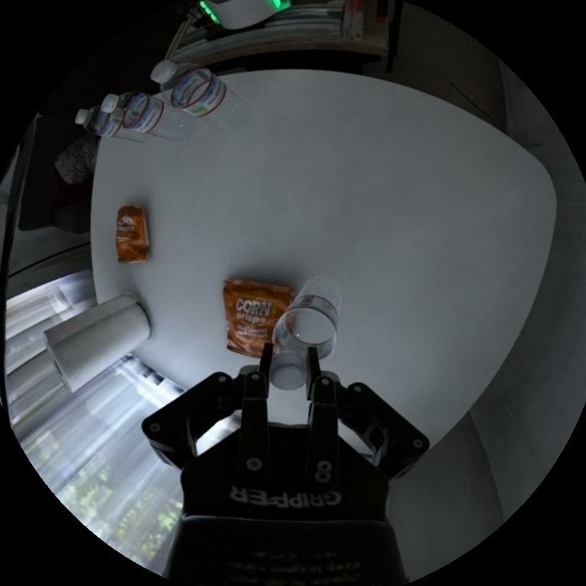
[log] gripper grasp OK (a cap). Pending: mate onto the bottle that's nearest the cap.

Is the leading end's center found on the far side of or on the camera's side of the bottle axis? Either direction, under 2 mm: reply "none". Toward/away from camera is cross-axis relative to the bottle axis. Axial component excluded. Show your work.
Leading end at [288, 365], bottle at [295, 359]
Gap along the axis ≈ 23.4 mm
Pushed straight on, it lands at [295, 349]
Its miss has a component of 9.4 px towards the camera
Scale that way ≈ 0.92 px/mm
Offset = 9.4 / 0.92 = 10.2 mm
=> Camera's side
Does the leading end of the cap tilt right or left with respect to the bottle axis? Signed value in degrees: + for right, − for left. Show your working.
Leading end at [288, 365]
10 mm back along its center line: [288, 374]
If it were straight, that would be at [284, 373]
The difference has a component of 3.6 px right
At about 1.39 px/mm, that's 3.6 / 1.39 = 2.6 mm
Its back end leans asin(2.6 / 10) = 15° that way, so its leading end points left
=> -15
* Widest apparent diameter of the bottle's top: 34 px
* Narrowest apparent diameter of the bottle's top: 26 px
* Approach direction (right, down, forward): [0.25, -0.31, 0.92]
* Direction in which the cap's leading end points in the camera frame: [-0.02, -0.33, 0.94]
